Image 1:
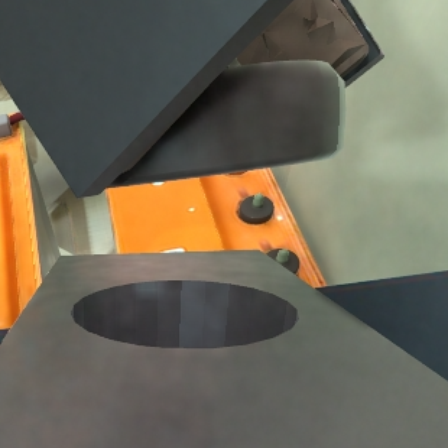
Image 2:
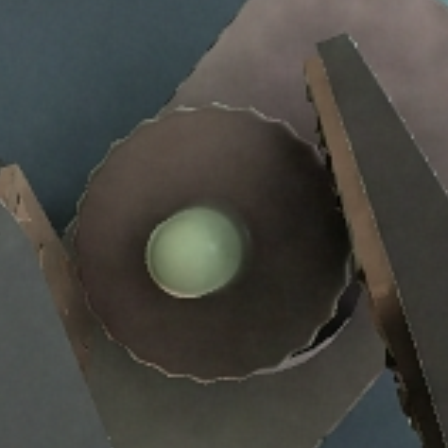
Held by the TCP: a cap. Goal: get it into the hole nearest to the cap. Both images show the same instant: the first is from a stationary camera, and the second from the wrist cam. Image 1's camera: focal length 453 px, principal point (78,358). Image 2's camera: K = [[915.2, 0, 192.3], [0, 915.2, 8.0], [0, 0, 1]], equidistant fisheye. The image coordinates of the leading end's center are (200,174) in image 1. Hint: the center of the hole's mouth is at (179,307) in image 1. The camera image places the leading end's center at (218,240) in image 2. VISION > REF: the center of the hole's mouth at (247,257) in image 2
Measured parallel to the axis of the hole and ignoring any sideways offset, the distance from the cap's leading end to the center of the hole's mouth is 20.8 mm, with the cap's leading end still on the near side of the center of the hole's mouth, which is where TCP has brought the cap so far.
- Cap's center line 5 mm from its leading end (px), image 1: (199,137)
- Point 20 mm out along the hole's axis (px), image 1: (184,180)
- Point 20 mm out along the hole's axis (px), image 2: (222,261)
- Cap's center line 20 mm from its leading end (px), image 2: (190,254)
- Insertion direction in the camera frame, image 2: [0.22, 0.24, 0.94]
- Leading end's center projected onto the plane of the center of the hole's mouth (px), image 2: (244,239)
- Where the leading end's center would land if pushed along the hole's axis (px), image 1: (193,310)
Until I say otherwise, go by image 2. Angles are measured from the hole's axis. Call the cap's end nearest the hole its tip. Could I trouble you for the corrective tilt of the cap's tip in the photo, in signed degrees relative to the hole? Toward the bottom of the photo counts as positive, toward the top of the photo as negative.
+4°
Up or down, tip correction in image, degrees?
Down 4°
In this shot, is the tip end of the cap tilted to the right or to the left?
It's tilted to the left.
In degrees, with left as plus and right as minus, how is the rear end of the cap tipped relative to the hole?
-2°
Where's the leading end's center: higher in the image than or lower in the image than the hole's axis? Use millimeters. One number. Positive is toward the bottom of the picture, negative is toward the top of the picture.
-2.8
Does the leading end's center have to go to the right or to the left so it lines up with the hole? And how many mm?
Right, 0.3 mm
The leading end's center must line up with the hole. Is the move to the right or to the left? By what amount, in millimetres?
Right, 0.3 mm
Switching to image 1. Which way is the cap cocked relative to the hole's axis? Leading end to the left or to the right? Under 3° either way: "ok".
Right
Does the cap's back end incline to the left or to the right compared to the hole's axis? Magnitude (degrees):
Left, 5°
